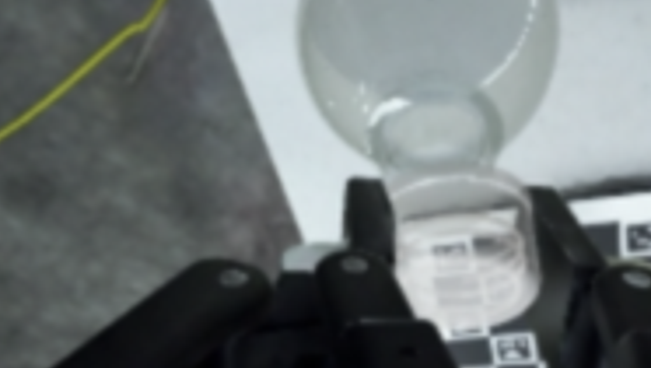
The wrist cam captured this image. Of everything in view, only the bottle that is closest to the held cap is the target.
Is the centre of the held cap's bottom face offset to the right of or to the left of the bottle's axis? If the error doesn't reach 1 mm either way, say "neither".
right

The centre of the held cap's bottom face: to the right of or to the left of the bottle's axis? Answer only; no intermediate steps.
right

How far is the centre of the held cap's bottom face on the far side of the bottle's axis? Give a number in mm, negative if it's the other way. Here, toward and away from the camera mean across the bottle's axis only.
-0.2

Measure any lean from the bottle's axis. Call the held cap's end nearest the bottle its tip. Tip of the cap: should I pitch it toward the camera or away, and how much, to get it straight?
Away, 18°

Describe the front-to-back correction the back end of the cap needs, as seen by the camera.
Leaning toward the camera
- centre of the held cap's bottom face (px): [451, 209]
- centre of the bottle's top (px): [434, 143]
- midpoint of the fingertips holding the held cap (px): [444, 222]
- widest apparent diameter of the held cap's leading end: 157 px
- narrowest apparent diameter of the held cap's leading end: 89 px
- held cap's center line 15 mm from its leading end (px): [456, 275]
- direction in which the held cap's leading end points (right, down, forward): [0.03, -0.80, 0.60]
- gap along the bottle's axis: 25.2 mm
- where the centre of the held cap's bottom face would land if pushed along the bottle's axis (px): [444, 141]
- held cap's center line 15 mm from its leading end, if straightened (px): [456, 258]
